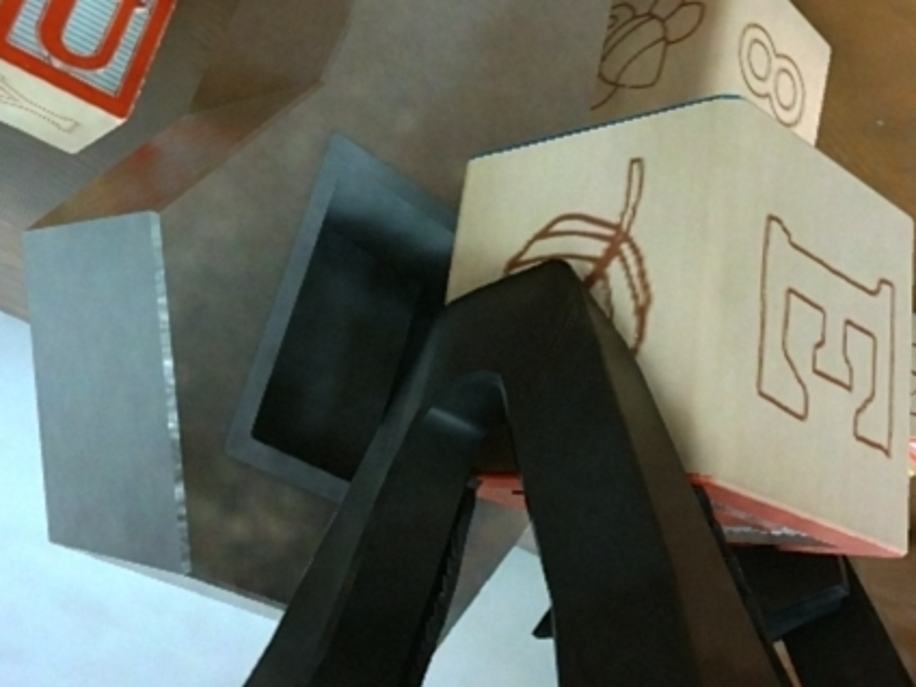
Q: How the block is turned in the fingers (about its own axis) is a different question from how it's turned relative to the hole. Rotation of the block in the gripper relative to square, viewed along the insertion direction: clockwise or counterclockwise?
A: Counterclockwise

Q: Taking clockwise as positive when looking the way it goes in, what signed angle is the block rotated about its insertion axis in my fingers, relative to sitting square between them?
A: -14°

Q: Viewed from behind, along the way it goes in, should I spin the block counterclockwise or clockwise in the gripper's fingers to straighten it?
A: clockwise

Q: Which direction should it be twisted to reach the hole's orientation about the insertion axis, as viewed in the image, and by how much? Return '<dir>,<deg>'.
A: clockwise,6

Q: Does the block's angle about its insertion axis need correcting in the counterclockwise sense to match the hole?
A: No.

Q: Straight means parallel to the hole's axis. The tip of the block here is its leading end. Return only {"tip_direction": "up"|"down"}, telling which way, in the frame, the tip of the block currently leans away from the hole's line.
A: {"tip_direction": "down"}

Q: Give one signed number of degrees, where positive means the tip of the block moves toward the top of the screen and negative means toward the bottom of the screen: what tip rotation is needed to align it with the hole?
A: 3

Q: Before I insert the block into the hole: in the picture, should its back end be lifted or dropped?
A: Dropped
